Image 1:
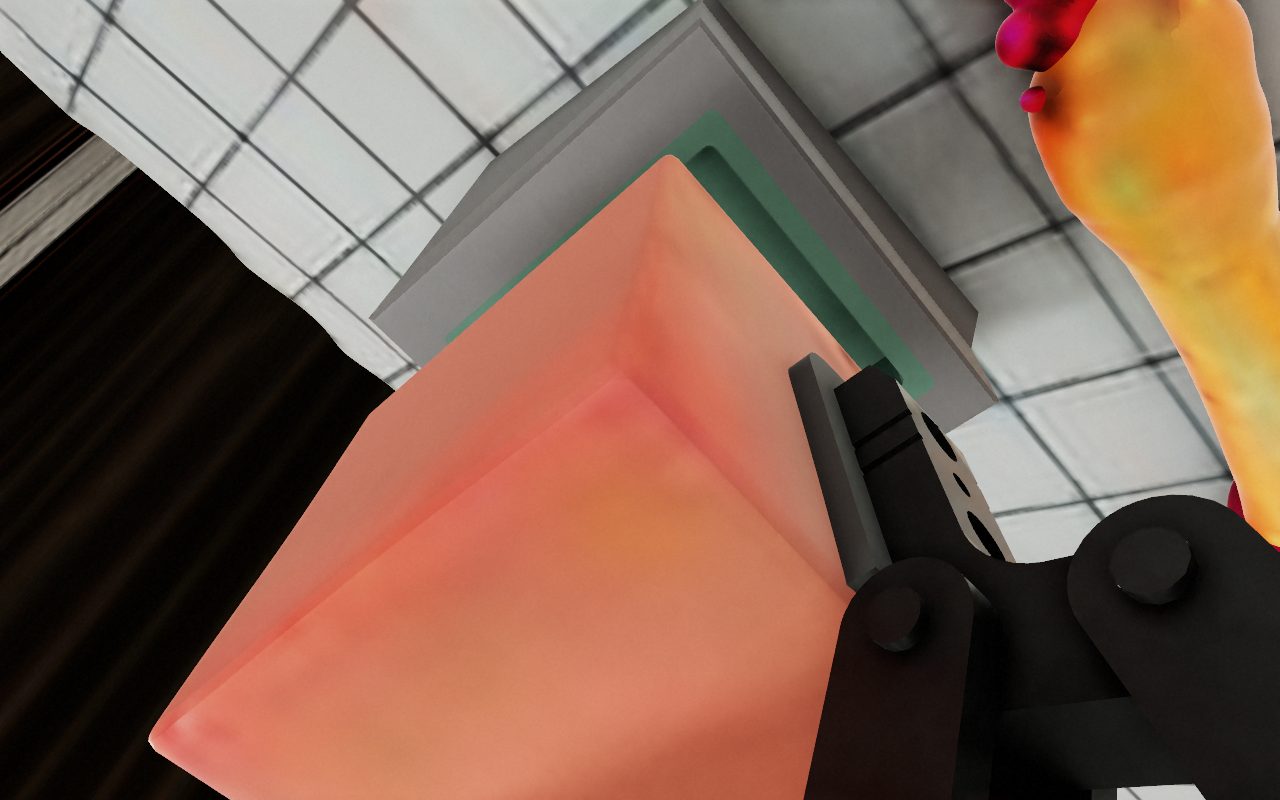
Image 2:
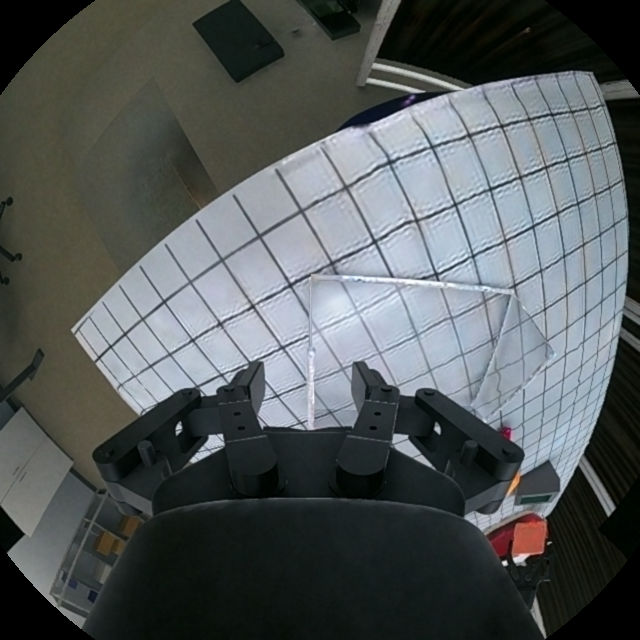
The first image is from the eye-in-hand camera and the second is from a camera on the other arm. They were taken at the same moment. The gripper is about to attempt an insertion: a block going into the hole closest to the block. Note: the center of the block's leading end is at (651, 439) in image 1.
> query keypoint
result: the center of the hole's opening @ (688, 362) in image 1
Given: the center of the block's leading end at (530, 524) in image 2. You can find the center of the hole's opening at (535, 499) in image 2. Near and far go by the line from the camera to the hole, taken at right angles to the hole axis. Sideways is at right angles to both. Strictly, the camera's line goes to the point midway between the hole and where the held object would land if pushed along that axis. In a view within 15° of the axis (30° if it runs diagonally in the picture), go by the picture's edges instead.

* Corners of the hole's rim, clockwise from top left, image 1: (471, 342), (710, 141), (908, 383), (670, 536)
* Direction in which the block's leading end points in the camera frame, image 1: [0.08, -0.49, 0.87]
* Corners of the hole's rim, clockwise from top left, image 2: (522, 497), (552, 494), (547, 501), (519, 504)
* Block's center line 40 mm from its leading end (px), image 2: (528, 541)
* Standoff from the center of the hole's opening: 54.6 mm
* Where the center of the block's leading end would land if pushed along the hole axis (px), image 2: (532, 501)
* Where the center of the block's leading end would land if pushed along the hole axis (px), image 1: (667, 309)
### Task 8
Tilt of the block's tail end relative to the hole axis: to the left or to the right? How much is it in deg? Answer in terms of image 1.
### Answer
Right, 0.1°
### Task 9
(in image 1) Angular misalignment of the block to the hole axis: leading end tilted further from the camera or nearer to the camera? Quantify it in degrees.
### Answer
Nearer, 0.2°
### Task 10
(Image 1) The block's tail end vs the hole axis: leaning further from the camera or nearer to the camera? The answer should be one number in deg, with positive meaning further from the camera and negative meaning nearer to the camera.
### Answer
0.2
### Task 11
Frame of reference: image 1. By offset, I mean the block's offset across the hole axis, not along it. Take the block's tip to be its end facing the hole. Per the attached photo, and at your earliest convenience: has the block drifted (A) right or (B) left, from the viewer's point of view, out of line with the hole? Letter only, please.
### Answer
B
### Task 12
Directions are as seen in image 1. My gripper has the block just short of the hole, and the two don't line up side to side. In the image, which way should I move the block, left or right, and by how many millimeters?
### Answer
Right, 5.6 mm
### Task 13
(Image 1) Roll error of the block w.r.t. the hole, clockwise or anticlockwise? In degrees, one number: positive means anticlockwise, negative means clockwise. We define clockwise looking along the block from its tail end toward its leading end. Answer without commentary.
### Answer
0.9
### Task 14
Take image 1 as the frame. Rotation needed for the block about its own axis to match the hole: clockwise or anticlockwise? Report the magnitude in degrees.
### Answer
Clockwise, 0.9°
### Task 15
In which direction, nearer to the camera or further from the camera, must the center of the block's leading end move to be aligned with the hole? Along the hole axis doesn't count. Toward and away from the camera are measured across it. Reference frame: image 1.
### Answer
Further
